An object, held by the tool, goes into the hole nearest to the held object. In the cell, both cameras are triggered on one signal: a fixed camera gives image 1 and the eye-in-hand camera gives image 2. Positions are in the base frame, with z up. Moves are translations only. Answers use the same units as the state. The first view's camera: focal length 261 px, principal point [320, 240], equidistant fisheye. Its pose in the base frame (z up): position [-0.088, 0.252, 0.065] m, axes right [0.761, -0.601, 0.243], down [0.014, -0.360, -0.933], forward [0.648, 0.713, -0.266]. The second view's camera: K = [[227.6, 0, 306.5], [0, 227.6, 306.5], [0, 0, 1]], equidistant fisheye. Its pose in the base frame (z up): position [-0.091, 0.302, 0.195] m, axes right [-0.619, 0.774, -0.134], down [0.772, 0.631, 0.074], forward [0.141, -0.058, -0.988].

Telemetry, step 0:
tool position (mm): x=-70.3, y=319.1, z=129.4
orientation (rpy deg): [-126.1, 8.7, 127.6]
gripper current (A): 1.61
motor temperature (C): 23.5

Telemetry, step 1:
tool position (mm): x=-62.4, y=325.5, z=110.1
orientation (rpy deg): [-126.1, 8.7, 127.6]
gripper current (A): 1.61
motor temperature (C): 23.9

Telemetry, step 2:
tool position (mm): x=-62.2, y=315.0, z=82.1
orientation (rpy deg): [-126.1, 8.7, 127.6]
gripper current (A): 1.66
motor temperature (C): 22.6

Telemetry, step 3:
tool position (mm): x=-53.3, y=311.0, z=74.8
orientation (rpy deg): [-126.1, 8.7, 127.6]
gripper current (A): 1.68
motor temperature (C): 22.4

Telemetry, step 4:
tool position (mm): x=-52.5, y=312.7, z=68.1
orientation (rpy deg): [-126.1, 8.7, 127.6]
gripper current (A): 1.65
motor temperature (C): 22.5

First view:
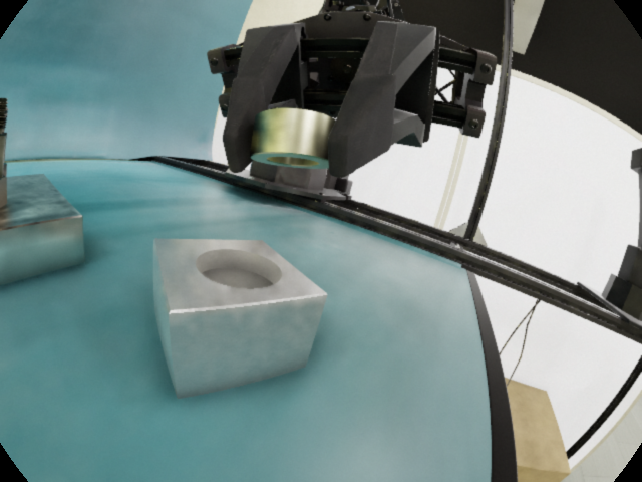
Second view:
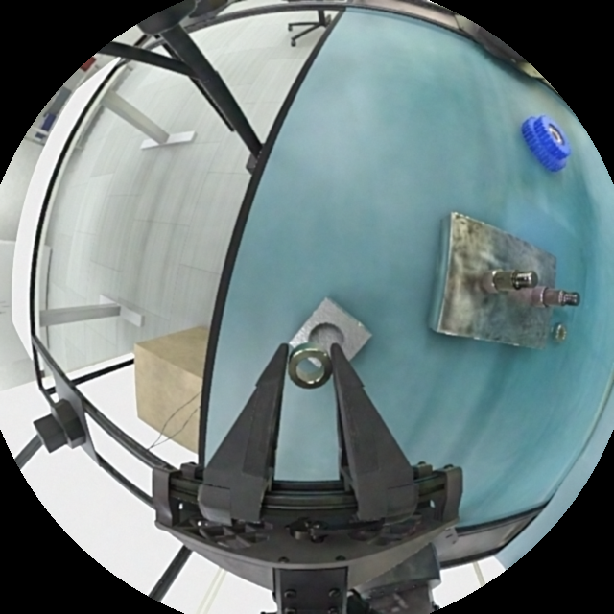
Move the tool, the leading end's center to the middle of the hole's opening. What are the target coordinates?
x=-61.8, y=315.8, z=34.0

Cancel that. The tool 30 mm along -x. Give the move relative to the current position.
x=-30.0, y=0.0, z=0.0

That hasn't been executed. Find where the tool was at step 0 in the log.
x=-70.3, y=319.1, z=129.4

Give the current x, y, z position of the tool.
x=-52.5, y=312.7, z=68.1
